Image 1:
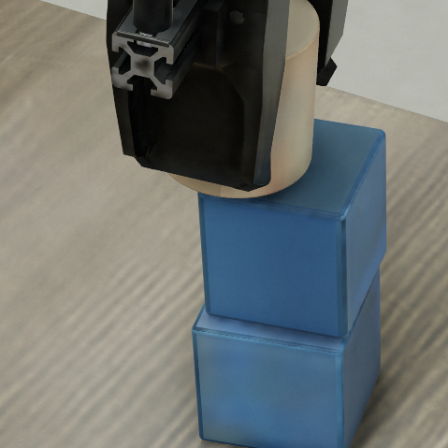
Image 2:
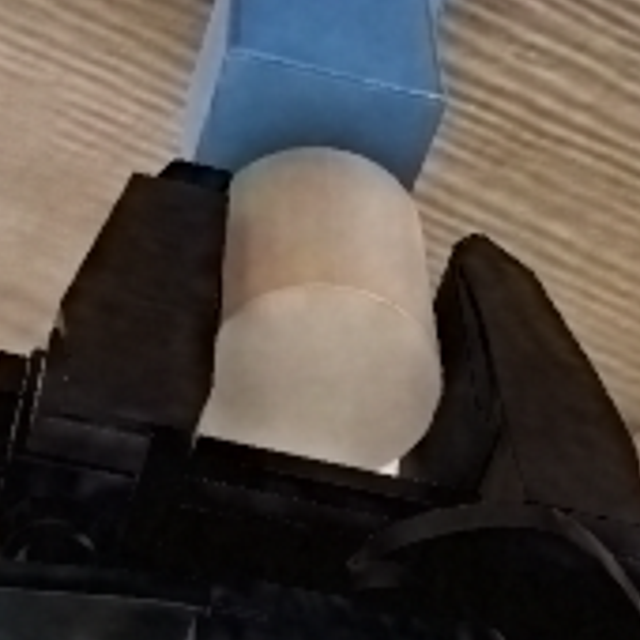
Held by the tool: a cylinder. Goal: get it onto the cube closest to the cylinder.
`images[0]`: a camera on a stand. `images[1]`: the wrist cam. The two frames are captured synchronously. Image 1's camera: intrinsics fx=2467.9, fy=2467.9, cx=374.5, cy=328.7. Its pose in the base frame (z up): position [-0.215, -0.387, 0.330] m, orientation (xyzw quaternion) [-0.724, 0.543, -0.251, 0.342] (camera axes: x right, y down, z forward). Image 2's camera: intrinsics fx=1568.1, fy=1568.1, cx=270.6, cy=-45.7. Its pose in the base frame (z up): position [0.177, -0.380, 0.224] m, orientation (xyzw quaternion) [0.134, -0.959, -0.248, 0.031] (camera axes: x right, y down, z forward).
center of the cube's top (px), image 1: (293, 159)
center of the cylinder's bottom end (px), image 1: (234, 153)
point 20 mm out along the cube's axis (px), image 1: (290, 70)
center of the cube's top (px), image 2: (308, 163)
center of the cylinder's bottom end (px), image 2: (312, 238)
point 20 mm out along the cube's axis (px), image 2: (311, 264)
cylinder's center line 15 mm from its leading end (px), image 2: (314, 309)
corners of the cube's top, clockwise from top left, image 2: (227, 47), (452, 101), (383, 270), (171, 222)
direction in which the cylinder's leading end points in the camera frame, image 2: [0.00, -0.42, 0.91]
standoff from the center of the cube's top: 1.8 mm
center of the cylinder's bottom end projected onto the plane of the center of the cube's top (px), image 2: (312, 229)
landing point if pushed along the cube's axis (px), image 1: (235, 161)
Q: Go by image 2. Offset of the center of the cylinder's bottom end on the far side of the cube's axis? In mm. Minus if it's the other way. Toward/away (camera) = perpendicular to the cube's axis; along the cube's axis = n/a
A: 10.9
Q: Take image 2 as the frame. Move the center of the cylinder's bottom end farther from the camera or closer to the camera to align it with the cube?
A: closer
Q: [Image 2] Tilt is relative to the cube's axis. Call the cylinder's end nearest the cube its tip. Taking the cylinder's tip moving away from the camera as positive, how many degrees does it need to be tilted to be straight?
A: -4.2°
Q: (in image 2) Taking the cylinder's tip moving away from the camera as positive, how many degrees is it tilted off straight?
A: 4.2°
